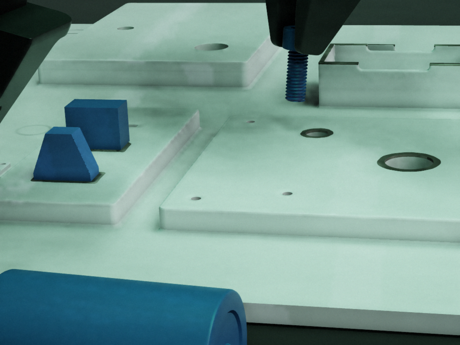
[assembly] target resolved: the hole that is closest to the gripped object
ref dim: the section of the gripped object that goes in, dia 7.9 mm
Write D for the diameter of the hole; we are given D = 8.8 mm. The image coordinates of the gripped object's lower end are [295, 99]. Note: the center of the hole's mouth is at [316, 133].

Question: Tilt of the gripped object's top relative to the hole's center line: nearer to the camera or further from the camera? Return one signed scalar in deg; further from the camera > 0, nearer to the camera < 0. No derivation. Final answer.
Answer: 2

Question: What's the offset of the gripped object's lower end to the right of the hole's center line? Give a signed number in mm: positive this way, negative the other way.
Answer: -8.1

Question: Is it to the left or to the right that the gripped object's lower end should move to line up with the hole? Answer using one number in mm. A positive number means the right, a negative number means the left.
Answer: 8.1

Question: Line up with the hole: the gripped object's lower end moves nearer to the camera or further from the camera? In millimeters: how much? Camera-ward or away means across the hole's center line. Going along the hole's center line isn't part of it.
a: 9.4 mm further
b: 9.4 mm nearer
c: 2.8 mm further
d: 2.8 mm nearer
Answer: d

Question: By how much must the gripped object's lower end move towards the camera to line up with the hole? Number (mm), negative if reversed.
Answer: 2.8

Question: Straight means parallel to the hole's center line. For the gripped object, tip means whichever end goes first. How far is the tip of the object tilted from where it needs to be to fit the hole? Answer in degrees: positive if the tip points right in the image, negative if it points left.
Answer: -5°

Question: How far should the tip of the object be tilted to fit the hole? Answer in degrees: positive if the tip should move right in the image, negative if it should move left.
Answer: +5°
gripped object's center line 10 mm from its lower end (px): [296, 74]
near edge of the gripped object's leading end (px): [295, 102]
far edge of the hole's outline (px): [316, 129]
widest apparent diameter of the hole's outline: 23 px
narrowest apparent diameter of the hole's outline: 7 px
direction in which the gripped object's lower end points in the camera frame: [-0.05, 0.96, 0.28]
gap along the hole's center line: 12.7 mm
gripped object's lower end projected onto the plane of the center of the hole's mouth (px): [295, 131]
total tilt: 5°
